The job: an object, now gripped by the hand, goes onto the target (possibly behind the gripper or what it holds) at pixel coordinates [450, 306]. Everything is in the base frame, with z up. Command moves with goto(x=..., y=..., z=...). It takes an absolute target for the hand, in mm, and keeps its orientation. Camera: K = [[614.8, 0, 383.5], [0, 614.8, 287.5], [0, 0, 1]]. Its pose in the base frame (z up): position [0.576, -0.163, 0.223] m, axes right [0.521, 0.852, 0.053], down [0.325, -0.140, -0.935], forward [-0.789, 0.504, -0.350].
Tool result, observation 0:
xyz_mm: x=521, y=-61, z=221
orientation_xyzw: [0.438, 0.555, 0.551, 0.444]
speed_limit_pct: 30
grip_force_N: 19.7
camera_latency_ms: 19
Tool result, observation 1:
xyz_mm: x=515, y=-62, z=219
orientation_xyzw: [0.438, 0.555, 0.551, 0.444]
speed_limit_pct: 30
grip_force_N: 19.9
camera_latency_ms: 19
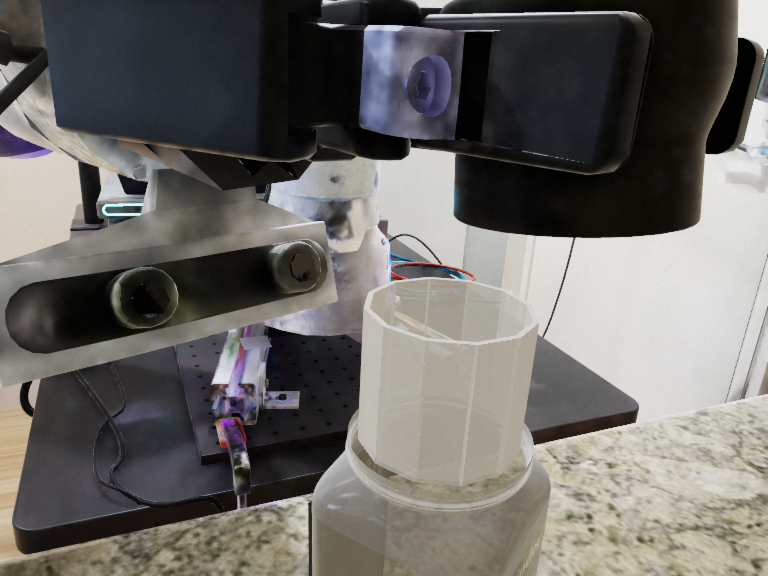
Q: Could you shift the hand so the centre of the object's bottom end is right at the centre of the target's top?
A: goto(x=491, y=-71, z=192)
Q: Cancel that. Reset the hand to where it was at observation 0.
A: goto(x=521, y=-61, z=221)
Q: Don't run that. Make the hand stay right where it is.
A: goto(x=515, y=-62, z=219)
